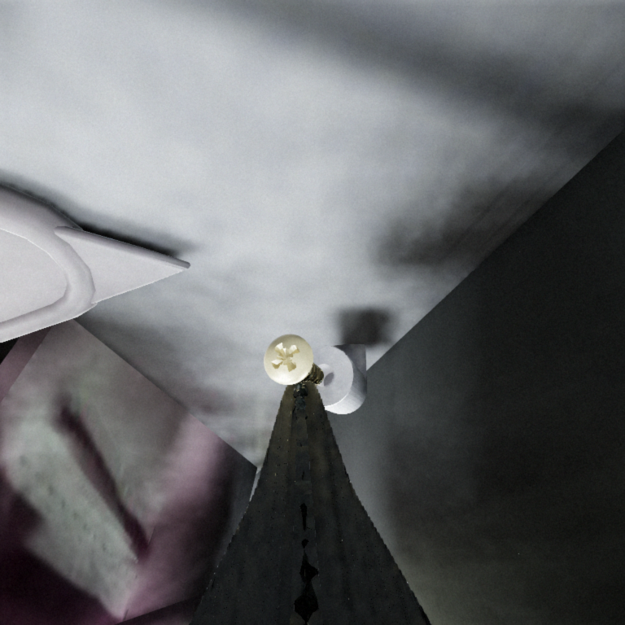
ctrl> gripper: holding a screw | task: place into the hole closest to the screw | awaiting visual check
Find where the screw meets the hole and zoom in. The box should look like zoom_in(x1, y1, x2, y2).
zoom_in(260, 330, 370, 440)
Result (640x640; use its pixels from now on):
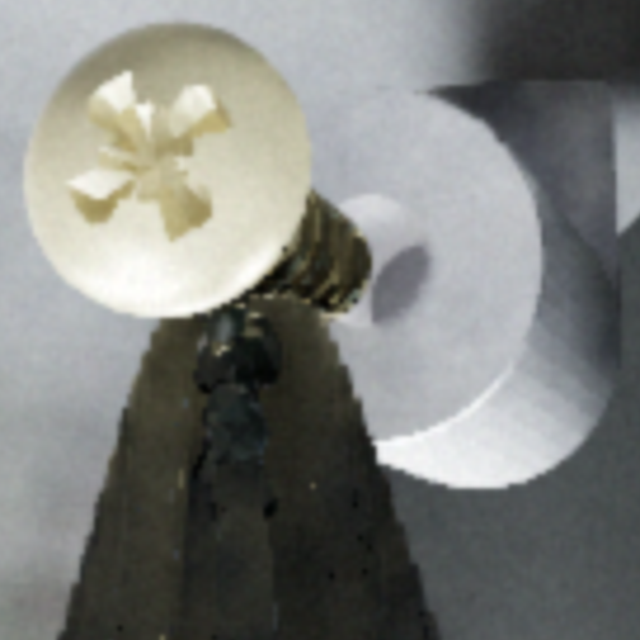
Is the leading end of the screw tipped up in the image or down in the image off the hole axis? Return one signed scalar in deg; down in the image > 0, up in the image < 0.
-0.6
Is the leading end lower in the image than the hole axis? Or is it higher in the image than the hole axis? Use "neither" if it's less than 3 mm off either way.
lower
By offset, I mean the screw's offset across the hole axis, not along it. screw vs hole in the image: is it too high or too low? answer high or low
low
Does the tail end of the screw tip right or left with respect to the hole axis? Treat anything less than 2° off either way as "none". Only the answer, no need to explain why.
none
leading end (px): [315, 265]
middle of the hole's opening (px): [368, 260]
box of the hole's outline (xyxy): [305, 196, 431, 326]
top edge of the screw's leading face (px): [314, 207]
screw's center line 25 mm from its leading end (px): [166, 167]
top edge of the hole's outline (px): [367, 195]
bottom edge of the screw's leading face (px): [315, 324]
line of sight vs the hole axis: 17.2°
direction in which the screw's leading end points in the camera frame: [0.25, 0.32, 0.91]
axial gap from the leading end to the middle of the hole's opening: 22.4 mm
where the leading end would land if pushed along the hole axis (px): [412, 327]
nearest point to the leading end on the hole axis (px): [264, 187]
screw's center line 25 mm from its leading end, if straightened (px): [152, 162]
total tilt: 1.5°
